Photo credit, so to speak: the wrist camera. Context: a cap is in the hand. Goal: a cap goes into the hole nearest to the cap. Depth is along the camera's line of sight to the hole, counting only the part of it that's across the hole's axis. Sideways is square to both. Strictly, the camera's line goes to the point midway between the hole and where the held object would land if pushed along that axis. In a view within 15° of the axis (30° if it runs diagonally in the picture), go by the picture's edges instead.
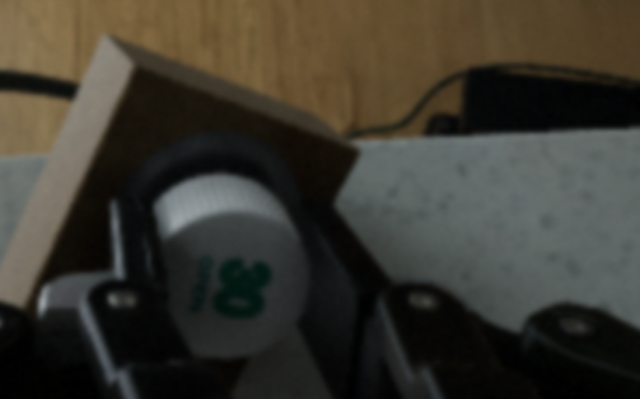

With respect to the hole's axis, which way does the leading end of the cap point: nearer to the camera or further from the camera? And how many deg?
Further, 10.0°
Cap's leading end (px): (215, 246)
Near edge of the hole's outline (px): (161, 169)
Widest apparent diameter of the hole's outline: 167 px
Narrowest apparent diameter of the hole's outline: 137 px
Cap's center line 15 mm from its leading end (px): (228, 285)
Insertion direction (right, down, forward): [-0.26, -0.36, 0.89]
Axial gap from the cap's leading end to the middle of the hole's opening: 4.6 mm
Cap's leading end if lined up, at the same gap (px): (214, 238)
